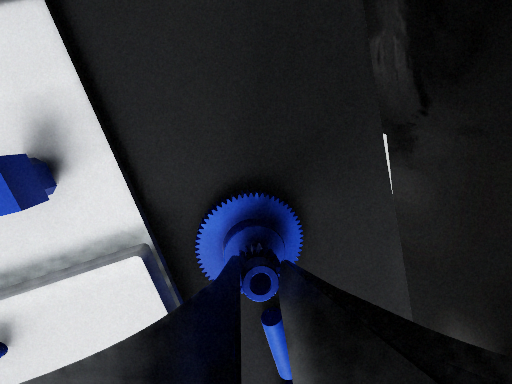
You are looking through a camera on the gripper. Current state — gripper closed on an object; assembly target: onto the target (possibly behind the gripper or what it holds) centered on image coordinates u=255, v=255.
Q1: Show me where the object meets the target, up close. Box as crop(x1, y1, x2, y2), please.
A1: crop(180, 190, 320, 330)
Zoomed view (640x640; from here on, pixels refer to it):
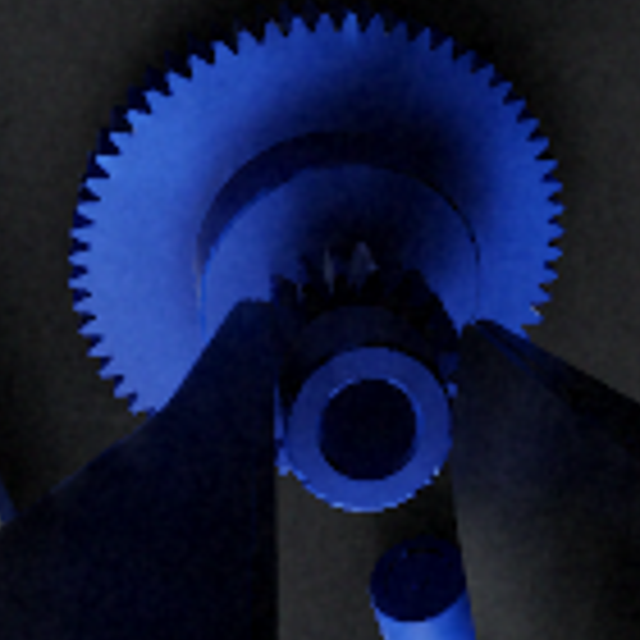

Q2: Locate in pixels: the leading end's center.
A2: [346, 344]

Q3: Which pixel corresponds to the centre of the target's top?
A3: [344, 297]

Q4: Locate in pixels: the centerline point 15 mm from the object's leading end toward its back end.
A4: [363, 402]

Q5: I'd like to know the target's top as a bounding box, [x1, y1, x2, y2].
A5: [199, 161, 481, 424]

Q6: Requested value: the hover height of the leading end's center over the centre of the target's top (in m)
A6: 0.007 m

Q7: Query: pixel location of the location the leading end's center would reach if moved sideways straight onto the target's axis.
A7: [358, 331]

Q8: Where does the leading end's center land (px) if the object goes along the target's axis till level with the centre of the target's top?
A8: [334, 309]

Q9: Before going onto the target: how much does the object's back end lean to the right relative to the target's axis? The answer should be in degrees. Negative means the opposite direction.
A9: -1

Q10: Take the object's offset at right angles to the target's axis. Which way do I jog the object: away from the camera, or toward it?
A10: toward

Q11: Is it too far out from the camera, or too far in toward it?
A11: Too far out from the camera, 1 mm.

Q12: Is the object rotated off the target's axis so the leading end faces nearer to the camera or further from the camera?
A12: Further
